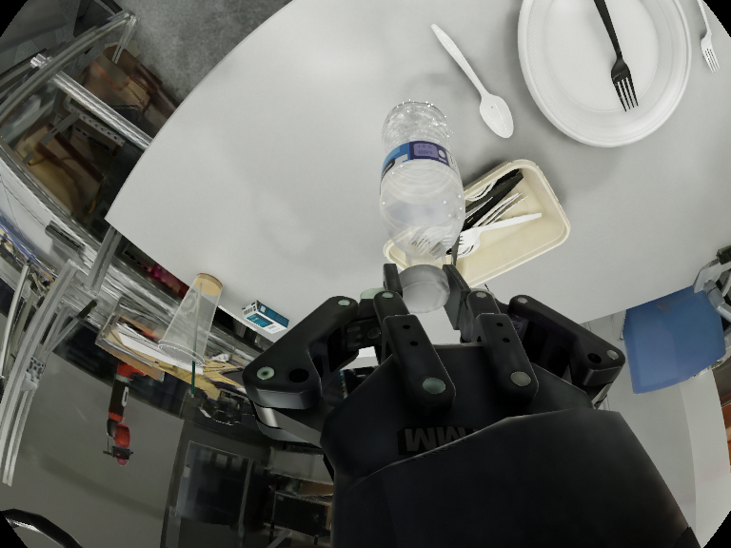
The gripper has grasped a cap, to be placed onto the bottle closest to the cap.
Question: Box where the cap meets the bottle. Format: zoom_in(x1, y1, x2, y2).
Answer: zoom_in(370, 220, 470, 320)
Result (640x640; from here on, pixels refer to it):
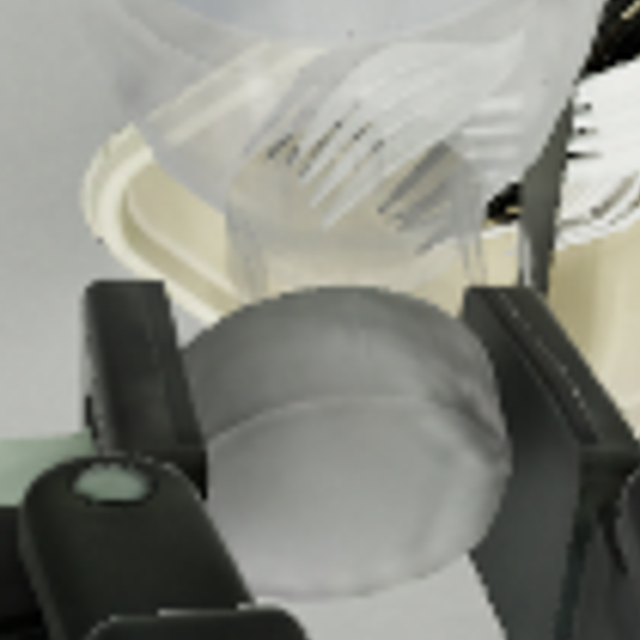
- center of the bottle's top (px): (358, 285)
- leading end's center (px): (322, 395)
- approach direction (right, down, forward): [0.09, -0.79, 0.61]
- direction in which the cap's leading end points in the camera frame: [0.00, -0.76, 0.65]
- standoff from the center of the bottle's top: 14.6 mm
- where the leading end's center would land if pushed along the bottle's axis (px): (318, 266)
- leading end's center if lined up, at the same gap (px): (364, 414)
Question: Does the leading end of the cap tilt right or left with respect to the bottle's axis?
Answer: left
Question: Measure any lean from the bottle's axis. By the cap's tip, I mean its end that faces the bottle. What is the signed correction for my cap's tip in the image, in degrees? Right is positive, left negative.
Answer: 6°
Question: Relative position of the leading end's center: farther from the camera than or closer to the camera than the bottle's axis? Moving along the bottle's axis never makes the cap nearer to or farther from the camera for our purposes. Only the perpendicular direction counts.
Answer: closer
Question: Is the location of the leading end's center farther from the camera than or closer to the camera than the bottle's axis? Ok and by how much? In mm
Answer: 2.9 mm closer
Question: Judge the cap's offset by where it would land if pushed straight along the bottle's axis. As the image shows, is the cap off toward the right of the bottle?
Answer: No
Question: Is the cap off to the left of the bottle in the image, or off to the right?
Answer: It's off to the left.
